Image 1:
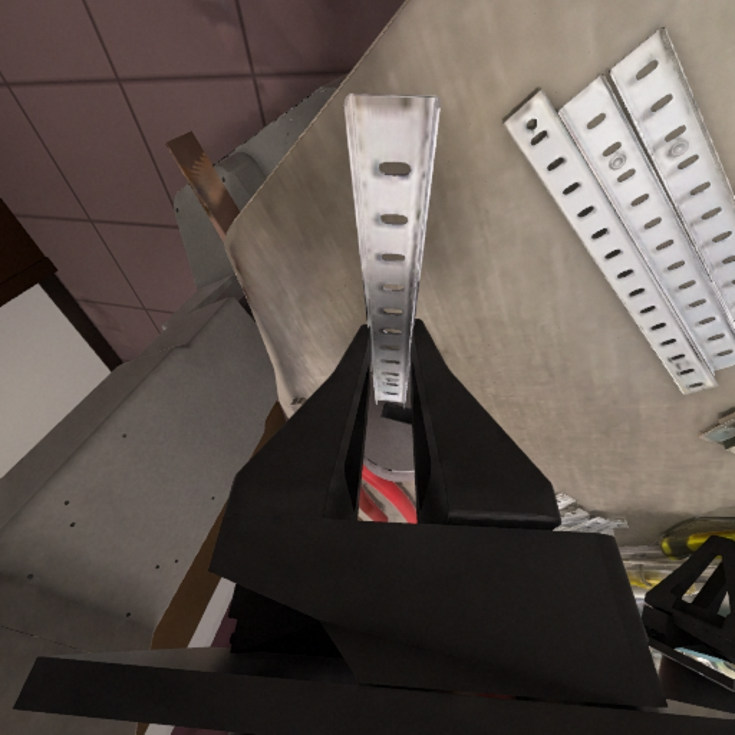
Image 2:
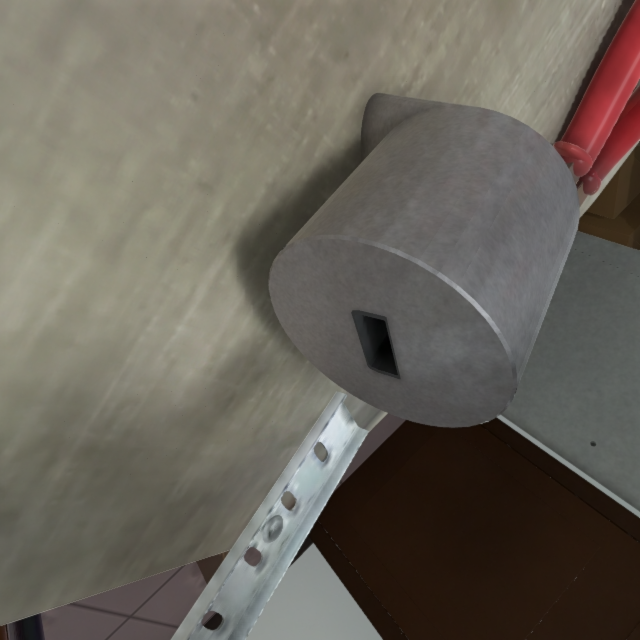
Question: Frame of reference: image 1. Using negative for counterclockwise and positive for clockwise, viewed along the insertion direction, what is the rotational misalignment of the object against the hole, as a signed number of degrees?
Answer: -8°
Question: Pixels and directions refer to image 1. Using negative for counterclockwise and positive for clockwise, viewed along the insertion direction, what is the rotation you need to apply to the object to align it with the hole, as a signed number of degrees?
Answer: +8°
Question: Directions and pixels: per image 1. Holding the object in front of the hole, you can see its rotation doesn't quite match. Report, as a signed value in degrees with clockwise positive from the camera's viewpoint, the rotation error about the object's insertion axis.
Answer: -8 degrees
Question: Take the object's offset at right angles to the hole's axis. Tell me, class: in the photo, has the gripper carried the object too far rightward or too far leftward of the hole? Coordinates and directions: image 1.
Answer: It has carried it too far leftward.
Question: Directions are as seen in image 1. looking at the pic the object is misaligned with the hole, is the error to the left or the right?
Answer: to the left
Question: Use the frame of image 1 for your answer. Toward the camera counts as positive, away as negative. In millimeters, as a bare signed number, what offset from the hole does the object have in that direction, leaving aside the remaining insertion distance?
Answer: -1
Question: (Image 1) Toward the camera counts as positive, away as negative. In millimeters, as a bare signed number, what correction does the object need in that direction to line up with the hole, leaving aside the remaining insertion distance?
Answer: 1
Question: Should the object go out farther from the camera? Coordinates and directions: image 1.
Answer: No
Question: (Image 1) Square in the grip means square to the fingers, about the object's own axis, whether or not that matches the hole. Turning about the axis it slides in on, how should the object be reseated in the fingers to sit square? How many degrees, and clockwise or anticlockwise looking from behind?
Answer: 5 degrees anticlockwise
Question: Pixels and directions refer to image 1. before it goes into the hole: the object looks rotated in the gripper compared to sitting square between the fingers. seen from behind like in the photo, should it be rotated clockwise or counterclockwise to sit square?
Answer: counterclockwise
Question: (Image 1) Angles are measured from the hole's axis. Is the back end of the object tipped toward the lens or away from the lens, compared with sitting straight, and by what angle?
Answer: Away from the lens, 2°
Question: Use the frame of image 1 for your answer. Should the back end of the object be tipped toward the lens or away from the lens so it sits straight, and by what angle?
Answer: Toward the lens, 2°
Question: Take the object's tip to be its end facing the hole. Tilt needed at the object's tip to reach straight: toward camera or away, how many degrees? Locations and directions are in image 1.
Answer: Away, 2°
